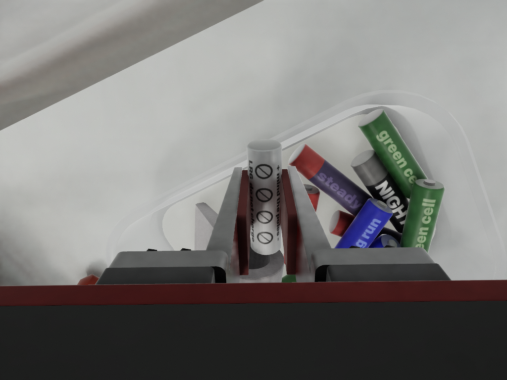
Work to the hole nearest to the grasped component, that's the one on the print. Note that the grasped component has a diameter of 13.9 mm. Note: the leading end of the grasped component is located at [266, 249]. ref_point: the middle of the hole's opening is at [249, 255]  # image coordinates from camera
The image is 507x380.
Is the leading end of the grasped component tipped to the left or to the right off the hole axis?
right

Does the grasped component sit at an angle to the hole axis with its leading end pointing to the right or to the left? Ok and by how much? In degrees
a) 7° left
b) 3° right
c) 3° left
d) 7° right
d

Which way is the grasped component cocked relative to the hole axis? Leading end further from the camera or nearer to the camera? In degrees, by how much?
further, 2°

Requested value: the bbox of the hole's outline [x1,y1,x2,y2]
[227, 243, 270, 269]

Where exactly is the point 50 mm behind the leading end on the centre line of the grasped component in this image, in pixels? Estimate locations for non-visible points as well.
[264, 144]

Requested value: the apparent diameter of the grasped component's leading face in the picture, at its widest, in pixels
28 px

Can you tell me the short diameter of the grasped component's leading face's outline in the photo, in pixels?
16 px

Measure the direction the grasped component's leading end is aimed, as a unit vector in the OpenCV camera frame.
[0.03, 0.90, 0.44]

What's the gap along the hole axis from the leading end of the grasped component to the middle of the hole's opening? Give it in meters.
0.0045 m

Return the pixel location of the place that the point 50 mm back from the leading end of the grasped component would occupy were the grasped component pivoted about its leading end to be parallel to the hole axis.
[278, 143]

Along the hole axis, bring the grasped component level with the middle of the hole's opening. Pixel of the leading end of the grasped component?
[265, 257]

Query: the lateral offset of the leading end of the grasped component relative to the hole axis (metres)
0.0072 m
